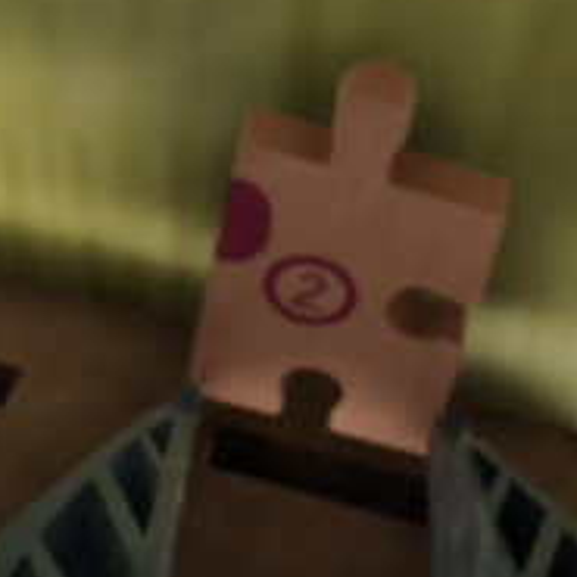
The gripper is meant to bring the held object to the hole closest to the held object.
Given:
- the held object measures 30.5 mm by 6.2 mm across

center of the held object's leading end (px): (310, 405)
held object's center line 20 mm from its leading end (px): (348, 292)
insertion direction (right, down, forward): [-0.20, 0.73, 0.65]
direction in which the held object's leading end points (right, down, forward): [-0.19, 0.67, 0.72]
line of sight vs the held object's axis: 40.7 degrees
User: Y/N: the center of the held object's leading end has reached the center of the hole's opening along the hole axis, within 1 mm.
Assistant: no
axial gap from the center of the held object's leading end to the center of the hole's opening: 8.6 mm
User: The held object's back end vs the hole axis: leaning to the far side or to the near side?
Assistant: near side
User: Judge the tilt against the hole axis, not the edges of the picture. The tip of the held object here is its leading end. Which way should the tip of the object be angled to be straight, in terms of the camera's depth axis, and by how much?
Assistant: Toward the camera, 5.6°
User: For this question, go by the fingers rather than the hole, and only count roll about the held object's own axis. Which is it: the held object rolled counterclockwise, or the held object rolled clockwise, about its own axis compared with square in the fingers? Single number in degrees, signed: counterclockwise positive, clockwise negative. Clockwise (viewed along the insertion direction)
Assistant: -7.8
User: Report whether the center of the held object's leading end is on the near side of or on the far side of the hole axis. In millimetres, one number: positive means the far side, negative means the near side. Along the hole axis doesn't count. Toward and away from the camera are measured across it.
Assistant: 2.1
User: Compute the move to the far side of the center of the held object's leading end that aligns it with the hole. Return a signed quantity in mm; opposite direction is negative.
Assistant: -2.1
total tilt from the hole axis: 5.7 degrees
